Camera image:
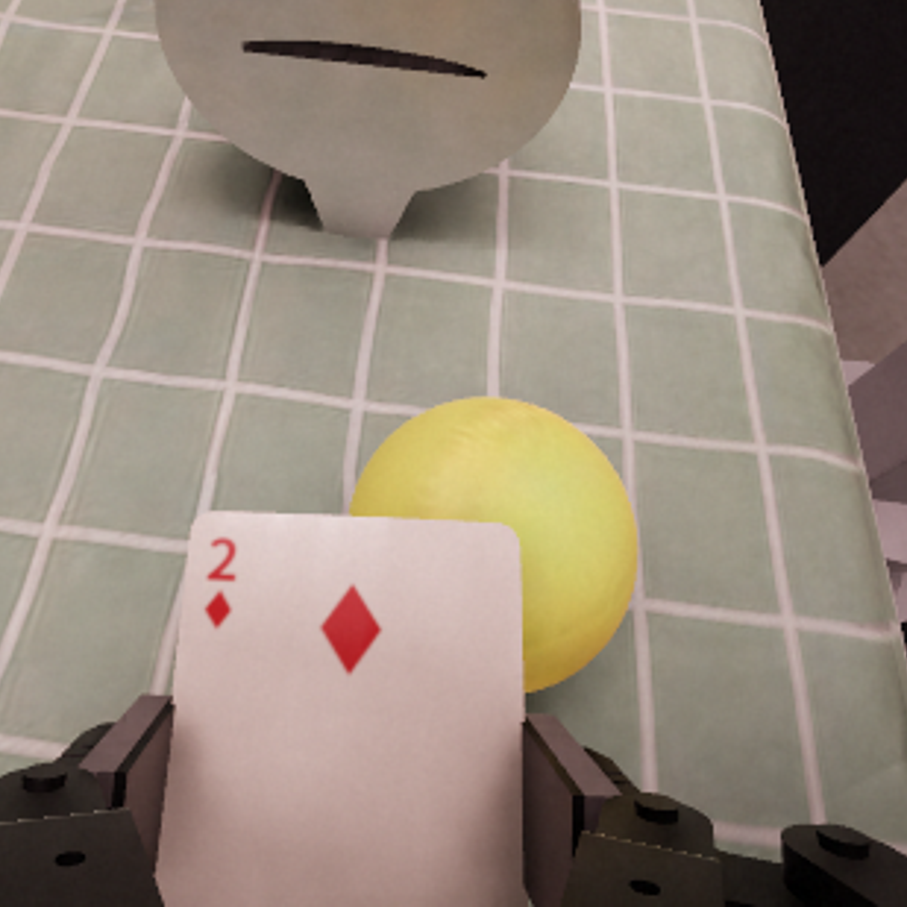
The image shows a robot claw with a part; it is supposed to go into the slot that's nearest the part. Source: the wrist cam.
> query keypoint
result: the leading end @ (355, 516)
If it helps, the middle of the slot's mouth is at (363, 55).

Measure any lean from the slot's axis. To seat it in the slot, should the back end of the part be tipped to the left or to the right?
left

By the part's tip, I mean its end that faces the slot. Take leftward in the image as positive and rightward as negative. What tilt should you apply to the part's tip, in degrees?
-5°

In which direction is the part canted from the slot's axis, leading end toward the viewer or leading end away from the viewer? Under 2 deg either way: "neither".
toward

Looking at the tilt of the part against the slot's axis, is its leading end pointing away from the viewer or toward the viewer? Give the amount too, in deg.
12 deg toward

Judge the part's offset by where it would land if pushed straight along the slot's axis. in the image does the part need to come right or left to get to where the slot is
left

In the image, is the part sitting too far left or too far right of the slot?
Right
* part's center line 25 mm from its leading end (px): (349, 675)
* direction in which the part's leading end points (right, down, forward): [0.04, -0.94, 0.34]
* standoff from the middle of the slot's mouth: 114.5 mm
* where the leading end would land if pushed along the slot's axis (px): (407, 65)
